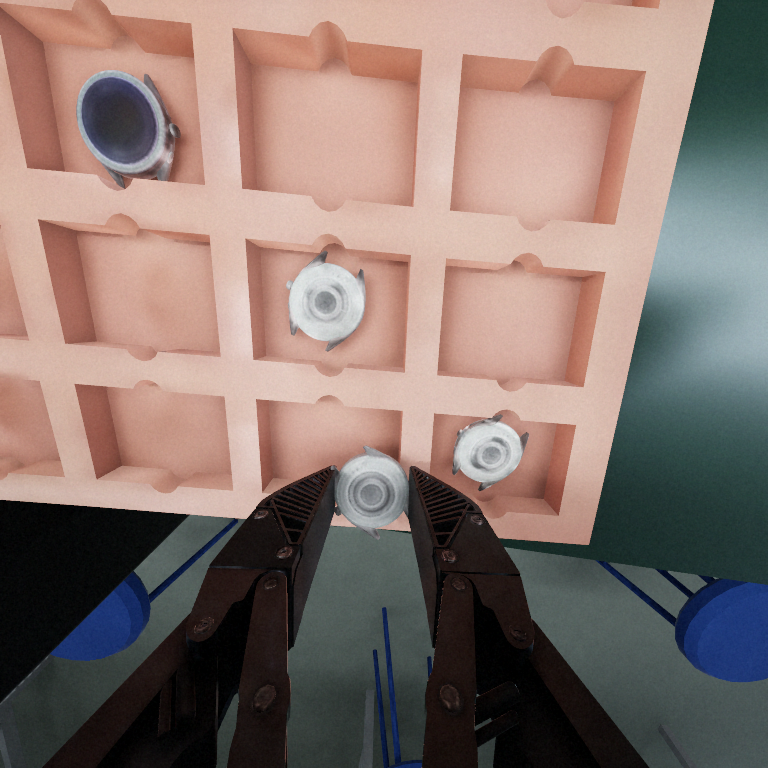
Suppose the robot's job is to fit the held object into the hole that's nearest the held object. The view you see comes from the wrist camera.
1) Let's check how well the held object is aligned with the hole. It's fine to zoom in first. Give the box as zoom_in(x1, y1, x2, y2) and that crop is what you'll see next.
zoom_in(70, 270, 510, 710)
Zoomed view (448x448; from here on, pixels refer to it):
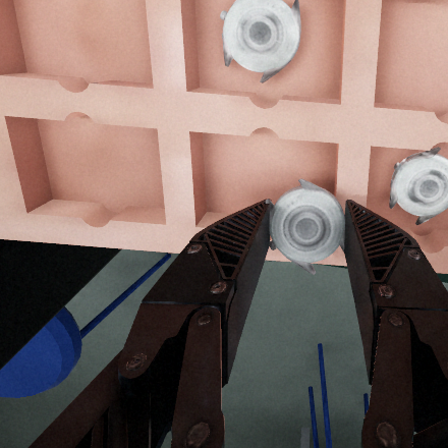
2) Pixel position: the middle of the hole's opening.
(265,186)
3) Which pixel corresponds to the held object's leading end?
(307,220)
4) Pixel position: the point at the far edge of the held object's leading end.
(299,254)
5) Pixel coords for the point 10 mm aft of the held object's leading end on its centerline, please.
(307,228)
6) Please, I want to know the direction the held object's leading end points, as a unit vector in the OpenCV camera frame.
[0.00, -0.05, 1.00]
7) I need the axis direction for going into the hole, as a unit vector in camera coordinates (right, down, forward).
[0.00, -0.23, 0.97]
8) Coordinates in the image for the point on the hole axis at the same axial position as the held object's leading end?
(262,193)
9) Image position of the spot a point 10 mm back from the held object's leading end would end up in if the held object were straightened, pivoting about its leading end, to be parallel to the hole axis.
(306,231)
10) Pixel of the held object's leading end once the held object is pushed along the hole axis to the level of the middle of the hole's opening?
(308,212)
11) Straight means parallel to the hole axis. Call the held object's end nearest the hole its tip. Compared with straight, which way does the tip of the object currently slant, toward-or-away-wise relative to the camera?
Away from the camera
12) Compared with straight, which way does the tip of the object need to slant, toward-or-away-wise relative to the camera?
Toward the camera
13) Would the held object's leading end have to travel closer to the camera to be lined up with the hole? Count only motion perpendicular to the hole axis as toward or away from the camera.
yes
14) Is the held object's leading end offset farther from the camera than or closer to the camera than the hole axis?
farther
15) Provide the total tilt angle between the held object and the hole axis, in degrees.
10
